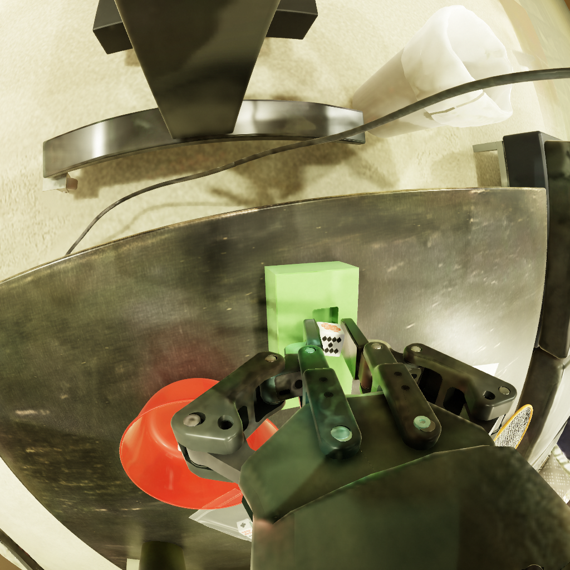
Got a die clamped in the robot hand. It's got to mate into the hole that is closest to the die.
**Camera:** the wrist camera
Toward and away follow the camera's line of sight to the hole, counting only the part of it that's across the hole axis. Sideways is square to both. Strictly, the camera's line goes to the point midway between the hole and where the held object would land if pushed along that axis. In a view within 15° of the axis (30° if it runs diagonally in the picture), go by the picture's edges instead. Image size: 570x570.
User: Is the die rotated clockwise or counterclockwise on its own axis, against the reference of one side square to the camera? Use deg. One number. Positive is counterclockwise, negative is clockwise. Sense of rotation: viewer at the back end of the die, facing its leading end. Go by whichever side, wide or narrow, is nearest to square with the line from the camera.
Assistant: -29
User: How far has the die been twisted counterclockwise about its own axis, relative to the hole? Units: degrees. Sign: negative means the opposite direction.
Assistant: -10
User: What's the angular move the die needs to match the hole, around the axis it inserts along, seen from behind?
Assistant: 10 degrees counterclockwise
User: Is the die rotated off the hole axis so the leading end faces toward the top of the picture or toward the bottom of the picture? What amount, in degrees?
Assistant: 12 degrees up
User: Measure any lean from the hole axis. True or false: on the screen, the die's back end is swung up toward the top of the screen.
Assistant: False
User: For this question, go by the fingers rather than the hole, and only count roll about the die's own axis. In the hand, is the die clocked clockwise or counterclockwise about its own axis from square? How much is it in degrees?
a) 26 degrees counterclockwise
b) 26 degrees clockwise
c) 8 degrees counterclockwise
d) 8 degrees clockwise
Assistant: d
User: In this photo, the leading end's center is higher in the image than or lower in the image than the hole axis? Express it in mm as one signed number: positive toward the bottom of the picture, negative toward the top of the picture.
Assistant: 5.6
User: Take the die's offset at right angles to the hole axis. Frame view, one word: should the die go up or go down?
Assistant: up
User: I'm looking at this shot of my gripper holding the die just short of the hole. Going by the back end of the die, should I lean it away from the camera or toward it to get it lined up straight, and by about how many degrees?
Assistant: Away from the camera, 8°
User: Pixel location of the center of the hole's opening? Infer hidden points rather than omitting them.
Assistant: (325, 321)
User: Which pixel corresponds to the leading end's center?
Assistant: (325, 333)
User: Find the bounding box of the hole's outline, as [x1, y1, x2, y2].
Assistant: [312, 306, 338, 336]
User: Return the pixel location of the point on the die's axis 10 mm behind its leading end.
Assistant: (328, 340)
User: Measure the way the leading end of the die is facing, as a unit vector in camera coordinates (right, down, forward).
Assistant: [-0.03, -0.27, 0.96]
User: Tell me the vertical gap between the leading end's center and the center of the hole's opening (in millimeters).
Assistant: 5.4
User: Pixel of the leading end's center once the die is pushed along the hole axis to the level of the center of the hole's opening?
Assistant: (322, 330)
